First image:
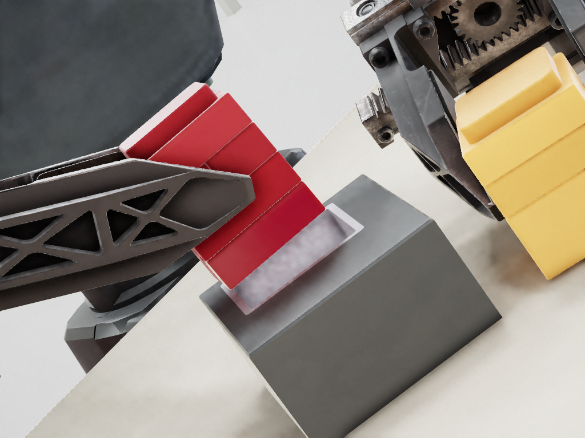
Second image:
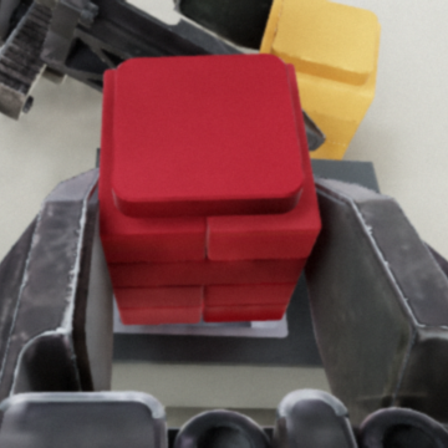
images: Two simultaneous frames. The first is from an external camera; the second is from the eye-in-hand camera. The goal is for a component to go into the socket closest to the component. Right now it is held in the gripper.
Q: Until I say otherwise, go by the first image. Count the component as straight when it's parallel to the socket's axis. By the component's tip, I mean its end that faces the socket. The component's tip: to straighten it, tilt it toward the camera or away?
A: Away, by 6°.

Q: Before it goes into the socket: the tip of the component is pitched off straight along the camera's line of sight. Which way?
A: Toward the lens

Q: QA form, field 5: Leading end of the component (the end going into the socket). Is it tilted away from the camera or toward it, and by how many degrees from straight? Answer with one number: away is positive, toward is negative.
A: -6°

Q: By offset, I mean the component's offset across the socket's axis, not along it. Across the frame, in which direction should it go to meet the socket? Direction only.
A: right

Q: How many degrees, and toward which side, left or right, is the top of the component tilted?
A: 4 degrees, left

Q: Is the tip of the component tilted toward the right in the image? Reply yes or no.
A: yes
